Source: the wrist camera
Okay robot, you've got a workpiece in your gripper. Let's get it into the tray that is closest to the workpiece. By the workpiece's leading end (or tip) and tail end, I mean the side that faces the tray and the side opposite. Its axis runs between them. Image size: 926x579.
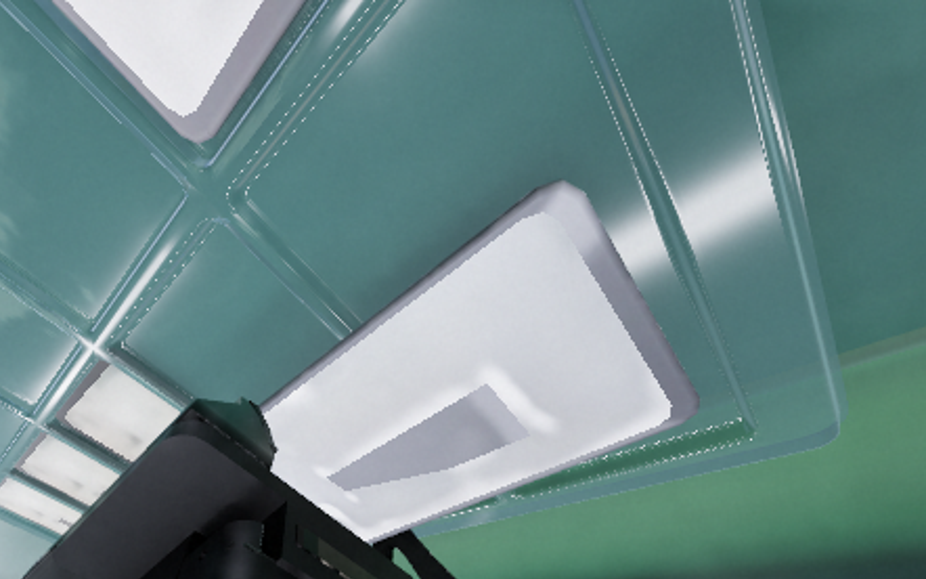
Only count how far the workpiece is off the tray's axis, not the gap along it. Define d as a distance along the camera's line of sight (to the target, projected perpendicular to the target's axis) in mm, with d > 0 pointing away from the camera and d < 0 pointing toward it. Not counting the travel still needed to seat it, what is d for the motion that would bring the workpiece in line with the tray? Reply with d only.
-5
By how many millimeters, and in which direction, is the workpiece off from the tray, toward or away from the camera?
5 mm away from the camera
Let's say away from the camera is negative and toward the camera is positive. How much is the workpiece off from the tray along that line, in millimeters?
-5 mm
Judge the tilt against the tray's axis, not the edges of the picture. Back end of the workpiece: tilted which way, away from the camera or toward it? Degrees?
Toward the camera, 7°
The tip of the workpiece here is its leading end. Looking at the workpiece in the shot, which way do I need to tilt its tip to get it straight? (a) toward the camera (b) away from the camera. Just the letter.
a
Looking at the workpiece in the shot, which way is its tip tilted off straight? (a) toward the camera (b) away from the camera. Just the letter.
b
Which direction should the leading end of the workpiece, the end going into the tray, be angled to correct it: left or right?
right
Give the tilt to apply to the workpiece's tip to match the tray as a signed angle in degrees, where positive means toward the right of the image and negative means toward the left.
+2°
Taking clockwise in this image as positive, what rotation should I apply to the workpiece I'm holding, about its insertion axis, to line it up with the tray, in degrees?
+2°
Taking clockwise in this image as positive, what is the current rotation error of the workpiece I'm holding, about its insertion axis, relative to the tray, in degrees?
-2°
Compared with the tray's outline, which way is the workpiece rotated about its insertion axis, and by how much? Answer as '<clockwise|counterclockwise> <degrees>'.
counterclockwise 2
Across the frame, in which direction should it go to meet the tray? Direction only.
left
